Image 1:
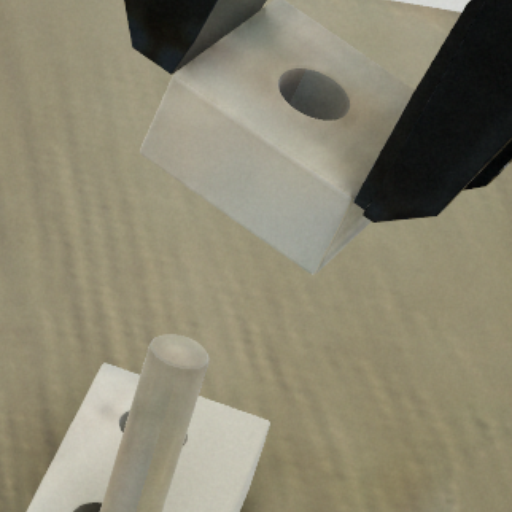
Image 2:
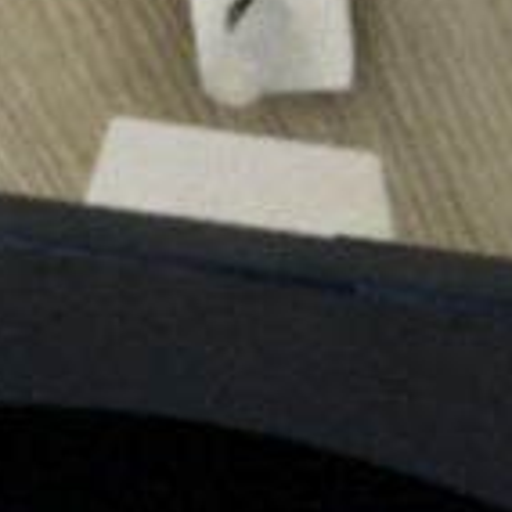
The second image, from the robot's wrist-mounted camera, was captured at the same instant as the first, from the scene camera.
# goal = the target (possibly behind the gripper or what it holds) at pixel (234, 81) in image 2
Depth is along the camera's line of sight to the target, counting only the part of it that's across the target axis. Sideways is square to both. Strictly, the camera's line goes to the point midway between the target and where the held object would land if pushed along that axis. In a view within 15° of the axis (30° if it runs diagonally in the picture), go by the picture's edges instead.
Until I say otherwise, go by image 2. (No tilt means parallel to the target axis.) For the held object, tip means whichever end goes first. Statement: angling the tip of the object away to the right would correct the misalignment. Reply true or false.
true
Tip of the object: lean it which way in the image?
Right
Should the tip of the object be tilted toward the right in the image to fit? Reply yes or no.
yes
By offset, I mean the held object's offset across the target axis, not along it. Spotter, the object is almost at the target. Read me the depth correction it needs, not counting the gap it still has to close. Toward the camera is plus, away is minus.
+2.0 mm
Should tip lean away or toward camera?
away
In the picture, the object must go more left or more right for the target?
More left
